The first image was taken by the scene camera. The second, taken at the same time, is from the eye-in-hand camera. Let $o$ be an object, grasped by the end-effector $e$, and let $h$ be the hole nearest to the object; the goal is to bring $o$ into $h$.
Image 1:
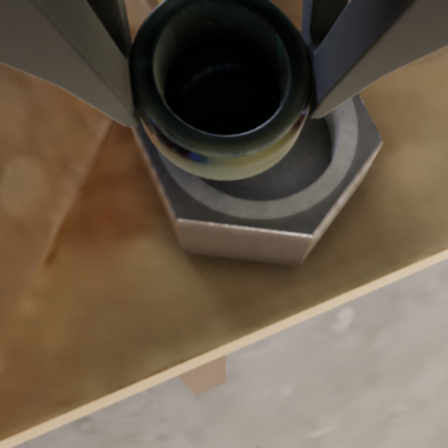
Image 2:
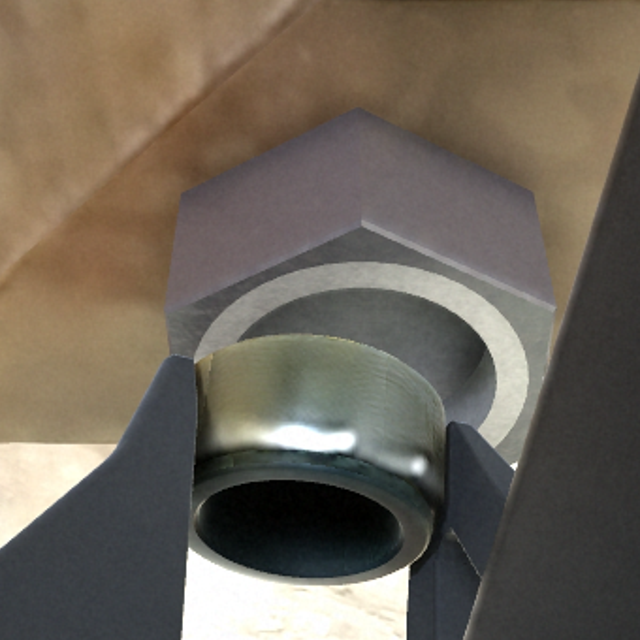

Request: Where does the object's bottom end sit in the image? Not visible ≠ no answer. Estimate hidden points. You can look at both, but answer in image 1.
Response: (223, 99)
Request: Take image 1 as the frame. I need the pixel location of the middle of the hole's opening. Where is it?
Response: (257, 121)
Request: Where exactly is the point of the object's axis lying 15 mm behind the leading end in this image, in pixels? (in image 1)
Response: (223, 73)
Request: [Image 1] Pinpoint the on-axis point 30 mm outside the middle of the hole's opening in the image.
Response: (265, 42)
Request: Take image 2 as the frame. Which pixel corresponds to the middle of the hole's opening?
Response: (359, 389)
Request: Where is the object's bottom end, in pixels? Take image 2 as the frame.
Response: (310, 408)
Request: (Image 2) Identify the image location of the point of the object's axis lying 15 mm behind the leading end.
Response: (300, 511)
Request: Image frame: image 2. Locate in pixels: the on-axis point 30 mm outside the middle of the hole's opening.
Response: (363, 571)
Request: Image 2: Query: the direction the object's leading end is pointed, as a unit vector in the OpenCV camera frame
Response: [0.07, -0.79, 0.61]
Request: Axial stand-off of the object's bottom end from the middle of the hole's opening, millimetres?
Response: 7.2 mm
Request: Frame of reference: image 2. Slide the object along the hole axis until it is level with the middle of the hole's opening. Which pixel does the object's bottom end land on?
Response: (311, 369)
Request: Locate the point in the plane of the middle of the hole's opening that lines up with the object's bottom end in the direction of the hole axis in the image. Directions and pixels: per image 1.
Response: (223, 115)
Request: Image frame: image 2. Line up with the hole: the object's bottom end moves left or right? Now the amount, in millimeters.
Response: Right, 6.6 mm
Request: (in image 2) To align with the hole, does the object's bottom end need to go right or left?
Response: Right
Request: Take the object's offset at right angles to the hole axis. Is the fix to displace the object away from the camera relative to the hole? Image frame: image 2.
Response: Yes
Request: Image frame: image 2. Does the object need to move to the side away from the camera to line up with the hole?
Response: Yes
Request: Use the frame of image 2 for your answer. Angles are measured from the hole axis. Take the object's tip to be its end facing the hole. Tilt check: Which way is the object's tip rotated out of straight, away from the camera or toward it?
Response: The tip is rotated 10° toward the camera.
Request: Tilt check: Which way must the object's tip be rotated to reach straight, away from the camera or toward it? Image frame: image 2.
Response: The tip must be rotated 10° away from the camera.
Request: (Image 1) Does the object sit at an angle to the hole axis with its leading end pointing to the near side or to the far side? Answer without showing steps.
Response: Far side
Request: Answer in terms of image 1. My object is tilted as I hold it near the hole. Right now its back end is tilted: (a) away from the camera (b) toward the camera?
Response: b
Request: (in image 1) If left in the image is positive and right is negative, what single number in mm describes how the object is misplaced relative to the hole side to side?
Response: +7.7 mm
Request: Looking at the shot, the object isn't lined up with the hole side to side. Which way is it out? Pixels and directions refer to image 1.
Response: Left
